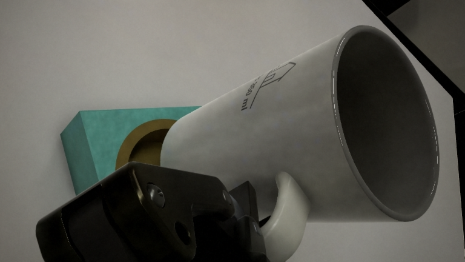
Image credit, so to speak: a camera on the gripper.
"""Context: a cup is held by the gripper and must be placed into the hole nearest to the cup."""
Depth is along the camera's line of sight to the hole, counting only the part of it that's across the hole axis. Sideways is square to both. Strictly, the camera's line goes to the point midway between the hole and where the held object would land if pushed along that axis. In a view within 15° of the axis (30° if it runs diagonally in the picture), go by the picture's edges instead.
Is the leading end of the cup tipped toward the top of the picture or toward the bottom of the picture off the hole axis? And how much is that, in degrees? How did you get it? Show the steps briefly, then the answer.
Leading end at (206, 166)
50 mm back along its center line: (263, 152)
If it were straight, that would be at (258, 134)
The difference has a component of 18.3 px toward the bottom of the picture
At about 1.82 px/mm, that's 18.3 / 1.82 = 10.1 mm
Its tail end leans asin(10.1 / 50) = 12° that way, so its leading end points toward the top of the picture
Answer: Up, 12°

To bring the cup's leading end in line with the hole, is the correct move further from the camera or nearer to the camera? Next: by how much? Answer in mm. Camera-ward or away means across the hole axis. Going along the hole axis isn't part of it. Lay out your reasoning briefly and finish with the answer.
Leading end at (206, 166), hole at (181, 182)
Gap along the axis ≈ 22.9 mm
Pushed straight in, it lands at (187, 179)
Its miss has a component of 6.3 px further from the camera
Scale that way ≈ 1.19 px/mm
Offset = 6.3 / 1.19 = 5.3 mm
Answer: Nearer, 5.3 mm

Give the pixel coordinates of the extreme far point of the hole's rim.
(217, 159)

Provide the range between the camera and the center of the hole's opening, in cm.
29.1 cm

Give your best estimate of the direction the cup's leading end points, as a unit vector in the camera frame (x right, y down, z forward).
[-0.66, 0.22, 0.72]

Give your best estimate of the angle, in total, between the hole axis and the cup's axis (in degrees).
12°
